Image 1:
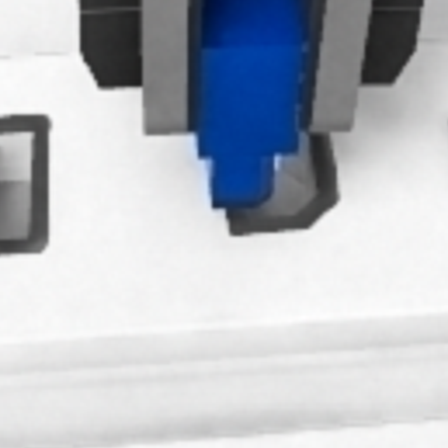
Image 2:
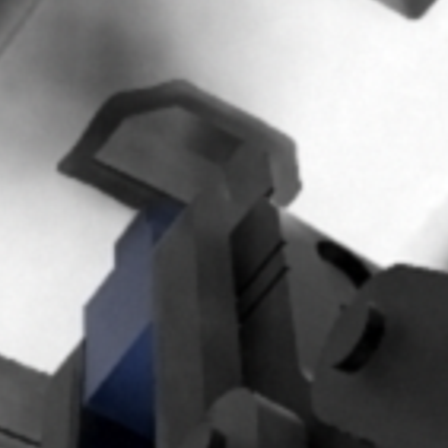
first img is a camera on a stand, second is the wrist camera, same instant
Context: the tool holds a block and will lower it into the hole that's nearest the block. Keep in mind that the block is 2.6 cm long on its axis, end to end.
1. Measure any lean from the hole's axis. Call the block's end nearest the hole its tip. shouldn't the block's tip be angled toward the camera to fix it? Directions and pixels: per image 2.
yes

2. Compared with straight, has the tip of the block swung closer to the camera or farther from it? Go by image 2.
farther

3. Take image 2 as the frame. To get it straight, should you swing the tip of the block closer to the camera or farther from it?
closer

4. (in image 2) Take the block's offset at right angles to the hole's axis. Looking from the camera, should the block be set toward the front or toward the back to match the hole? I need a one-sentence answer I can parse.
It should be set toward the front.

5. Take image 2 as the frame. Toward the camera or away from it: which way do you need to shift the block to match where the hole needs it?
Toward

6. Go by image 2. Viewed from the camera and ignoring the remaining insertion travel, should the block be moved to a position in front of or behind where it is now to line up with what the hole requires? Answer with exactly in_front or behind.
in_front

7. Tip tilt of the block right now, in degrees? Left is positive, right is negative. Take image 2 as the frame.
-4°
